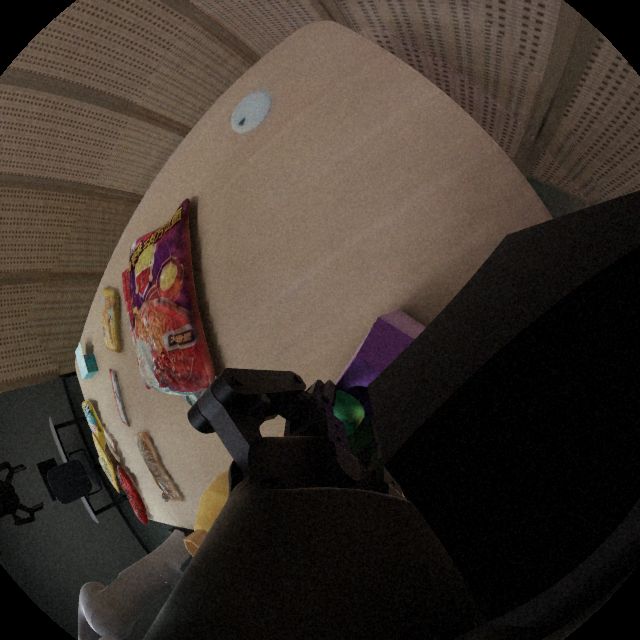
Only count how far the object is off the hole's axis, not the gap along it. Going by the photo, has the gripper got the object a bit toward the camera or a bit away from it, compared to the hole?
A bit away from the camera, 8.6 mm.
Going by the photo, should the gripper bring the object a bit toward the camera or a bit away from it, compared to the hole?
A bit toward the camera, 8.6 mm.
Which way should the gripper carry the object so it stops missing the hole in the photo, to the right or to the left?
It should carry it to the right.
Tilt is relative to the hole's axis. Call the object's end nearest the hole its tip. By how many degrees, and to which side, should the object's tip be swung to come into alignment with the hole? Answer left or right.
3 degrees, left
